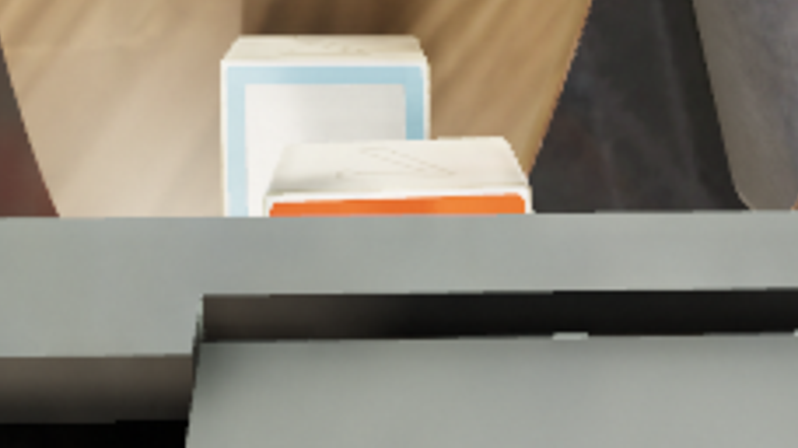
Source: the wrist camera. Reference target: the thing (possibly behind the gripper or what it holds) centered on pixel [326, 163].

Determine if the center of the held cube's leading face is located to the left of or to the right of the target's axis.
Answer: Right
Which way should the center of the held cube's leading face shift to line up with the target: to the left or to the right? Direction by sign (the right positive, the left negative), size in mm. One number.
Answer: -10.4
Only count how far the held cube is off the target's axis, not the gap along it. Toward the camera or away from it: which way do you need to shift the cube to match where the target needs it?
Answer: Toward
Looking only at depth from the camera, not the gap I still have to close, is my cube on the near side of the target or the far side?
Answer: It's on the far side.
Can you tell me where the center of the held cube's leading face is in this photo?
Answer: (397, 256)
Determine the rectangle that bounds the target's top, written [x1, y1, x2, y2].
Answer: [224, 62, 429, 266]
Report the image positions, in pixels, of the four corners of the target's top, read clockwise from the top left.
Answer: (225, 66), (427, 62), (429, 260), (224, 266)
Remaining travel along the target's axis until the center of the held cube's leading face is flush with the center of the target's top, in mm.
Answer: Hard to tell from nearly end-on: probably 4 to 24 mm. A side view would help.
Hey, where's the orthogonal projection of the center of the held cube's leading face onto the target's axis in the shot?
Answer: (321, 191)
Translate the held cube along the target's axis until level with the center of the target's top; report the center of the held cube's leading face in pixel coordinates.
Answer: (396, 222)
